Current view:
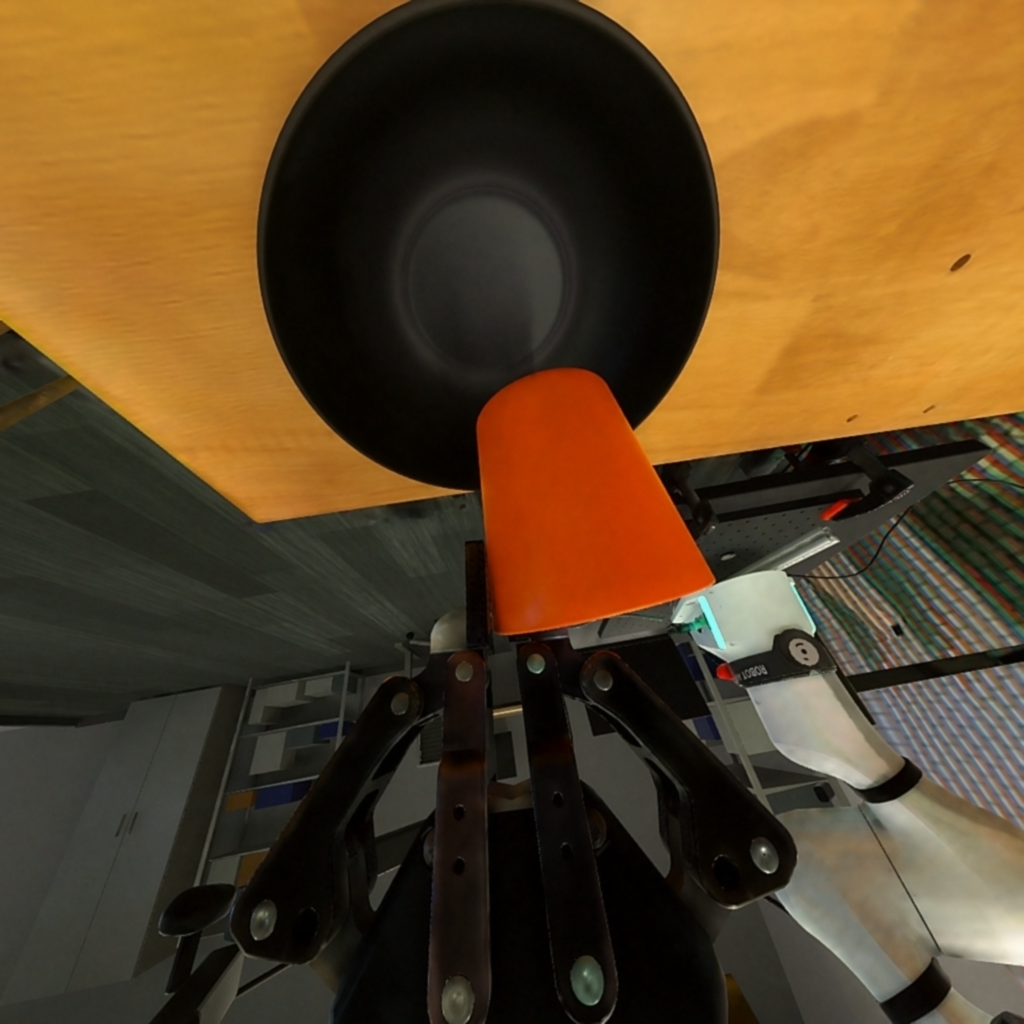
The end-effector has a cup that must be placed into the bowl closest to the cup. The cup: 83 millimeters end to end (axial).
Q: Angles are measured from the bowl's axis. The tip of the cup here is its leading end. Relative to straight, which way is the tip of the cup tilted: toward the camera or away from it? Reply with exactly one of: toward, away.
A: toward

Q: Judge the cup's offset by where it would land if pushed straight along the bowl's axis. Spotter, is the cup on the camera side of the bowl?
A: No

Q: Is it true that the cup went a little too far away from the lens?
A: Yes

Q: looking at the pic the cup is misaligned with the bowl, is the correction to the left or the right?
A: to the left
